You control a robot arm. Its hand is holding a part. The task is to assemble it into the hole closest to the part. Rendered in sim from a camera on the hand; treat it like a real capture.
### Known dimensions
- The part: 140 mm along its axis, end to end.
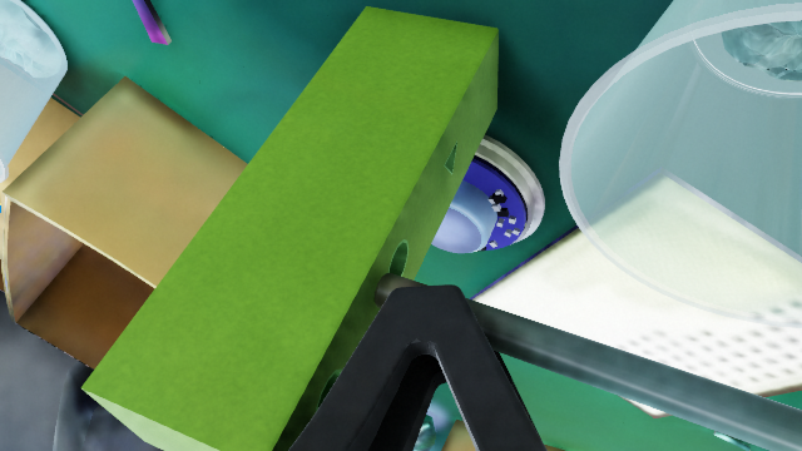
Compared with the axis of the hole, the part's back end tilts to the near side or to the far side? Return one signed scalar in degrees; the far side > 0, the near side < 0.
-6
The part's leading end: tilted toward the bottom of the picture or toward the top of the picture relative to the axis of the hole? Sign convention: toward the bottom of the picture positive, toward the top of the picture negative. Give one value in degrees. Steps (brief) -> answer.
Leading end at [381, 289]
50 mm back along its center line: [607, 368]
If it were straight, that would be at [609, 362]
The difference has a component of 5.0 px toward the bottom of the picture
At about 5.19 px/mm, that's 5.0 / 5.19 = 1.0 mm
Its back end leans asin(1.0 / 50) = 1° that way, so its leading end points toward the top of the picture
Final answer: -1
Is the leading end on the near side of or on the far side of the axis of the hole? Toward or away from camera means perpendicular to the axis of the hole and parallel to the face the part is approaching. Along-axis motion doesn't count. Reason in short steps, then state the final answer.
Leading end at [381, 289], hole at [398, 264]
Gap along the axis ≈ 1.1 mm
Pushed straight in, it lands at [377, 287]
Its miss has a component of 13.1 px to the near side
Scale that way ≈ 1.37 px/mm
Offset = 13.1 / 1.37 = 9.6 mm
Final answer: Near side
